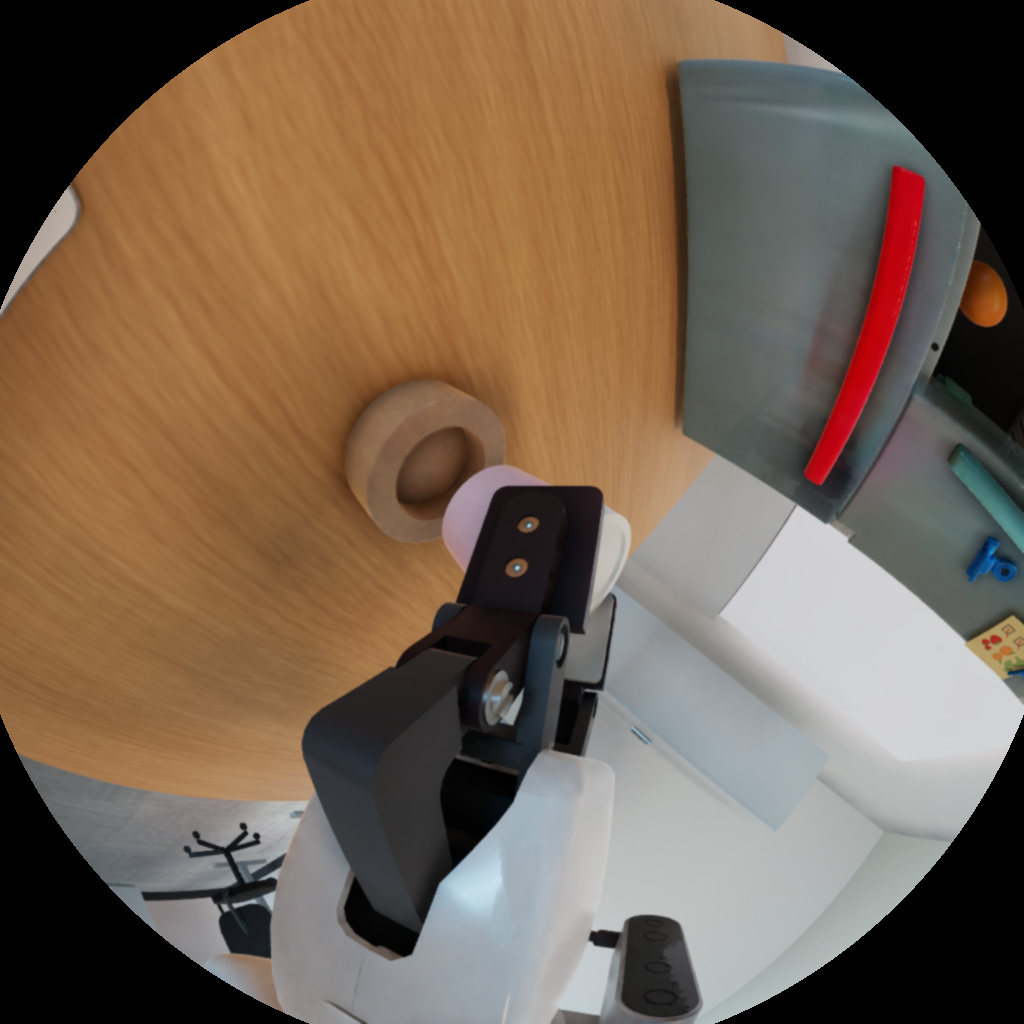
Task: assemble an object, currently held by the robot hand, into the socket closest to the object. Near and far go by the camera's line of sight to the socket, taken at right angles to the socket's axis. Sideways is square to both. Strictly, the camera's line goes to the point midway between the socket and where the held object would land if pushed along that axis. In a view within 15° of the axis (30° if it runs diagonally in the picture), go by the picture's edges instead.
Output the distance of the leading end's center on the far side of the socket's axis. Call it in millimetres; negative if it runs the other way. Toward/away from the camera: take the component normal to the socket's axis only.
2.4
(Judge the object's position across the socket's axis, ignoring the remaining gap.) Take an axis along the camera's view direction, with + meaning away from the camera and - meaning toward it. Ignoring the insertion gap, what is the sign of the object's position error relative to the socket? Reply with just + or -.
+
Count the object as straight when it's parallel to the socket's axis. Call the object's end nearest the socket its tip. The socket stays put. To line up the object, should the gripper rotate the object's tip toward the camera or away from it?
Rotate the tip 5.5° toward the camera.
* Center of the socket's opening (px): (443, 475)
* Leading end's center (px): (489, 514)
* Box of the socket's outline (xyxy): [395, 426, 485, 520]
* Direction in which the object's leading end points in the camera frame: [-0.61, -0.48, 0.63]
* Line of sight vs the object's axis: 48.4 degrees
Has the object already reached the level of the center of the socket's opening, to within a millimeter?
No
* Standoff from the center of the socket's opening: 32.4 mm
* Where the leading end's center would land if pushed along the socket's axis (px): (446, 477)
